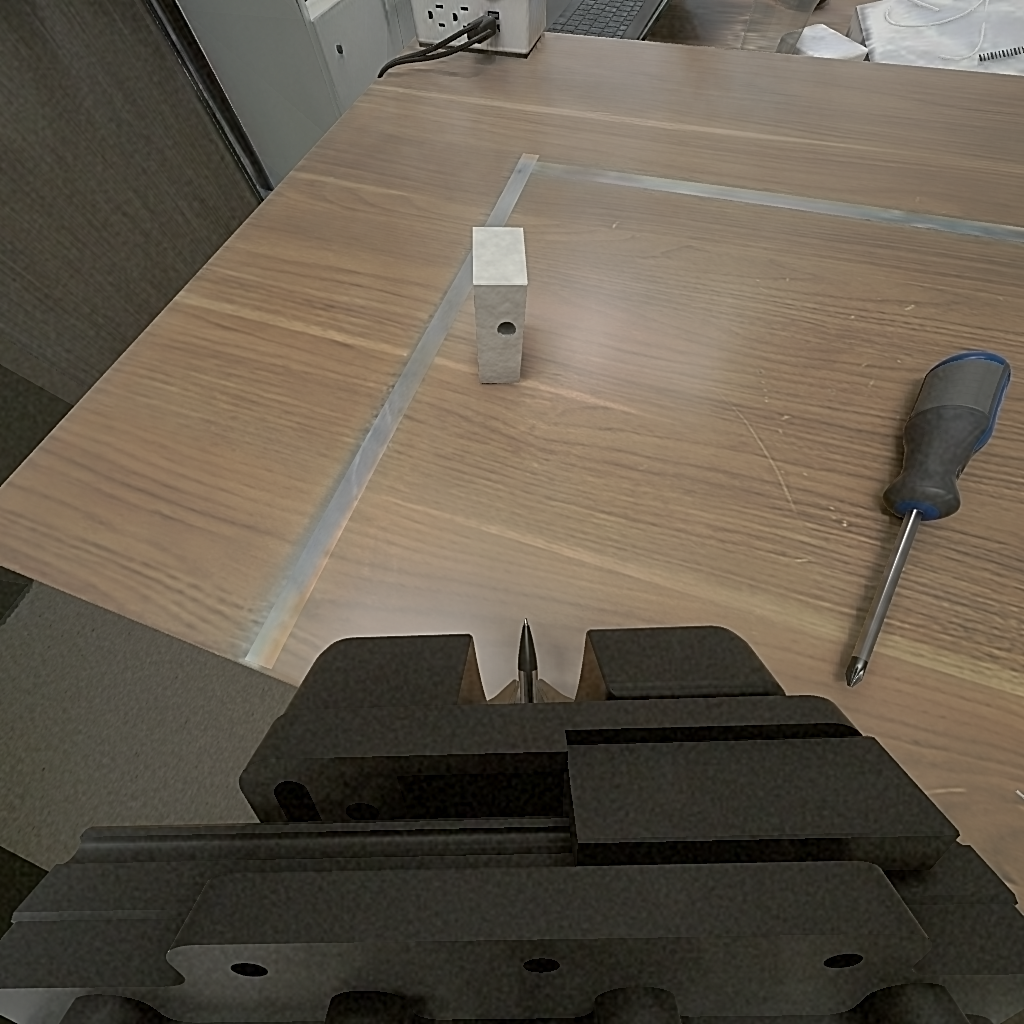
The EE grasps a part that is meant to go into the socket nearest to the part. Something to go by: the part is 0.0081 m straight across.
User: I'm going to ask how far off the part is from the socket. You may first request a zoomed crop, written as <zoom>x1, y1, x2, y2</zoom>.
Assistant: <zoom>270, 200, 800, 730</zoom>
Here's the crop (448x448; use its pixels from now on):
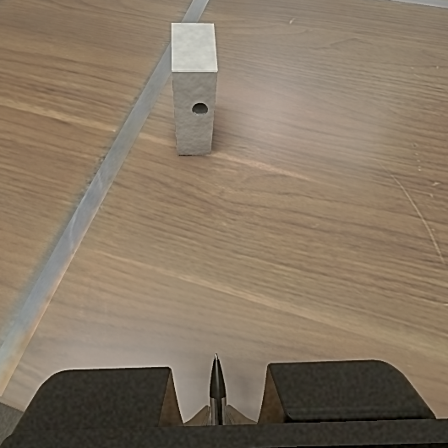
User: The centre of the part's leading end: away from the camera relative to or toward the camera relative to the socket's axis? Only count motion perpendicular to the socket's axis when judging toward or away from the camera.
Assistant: Toward
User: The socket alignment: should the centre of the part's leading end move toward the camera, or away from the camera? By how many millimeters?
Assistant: Away, 2.6 mm
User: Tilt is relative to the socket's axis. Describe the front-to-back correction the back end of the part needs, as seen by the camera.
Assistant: Leaning toward the camera
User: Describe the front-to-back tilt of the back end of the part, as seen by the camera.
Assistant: Leaning away from the camera
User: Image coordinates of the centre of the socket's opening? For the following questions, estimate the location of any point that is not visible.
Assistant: [199, 109]
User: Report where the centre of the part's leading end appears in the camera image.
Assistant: [216, 353]
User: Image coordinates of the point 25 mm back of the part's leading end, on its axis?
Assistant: [218, 407]
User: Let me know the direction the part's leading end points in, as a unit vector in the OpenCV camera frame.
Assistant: [-0.04, -0.99, 0.10]
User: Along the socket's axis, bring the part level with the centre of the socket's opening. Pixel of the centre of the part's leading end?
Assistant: [202, 106]
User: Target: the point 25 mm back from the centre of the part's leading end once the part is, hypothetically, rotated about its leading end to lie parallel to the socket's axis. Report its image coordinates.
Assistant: [219, 410]
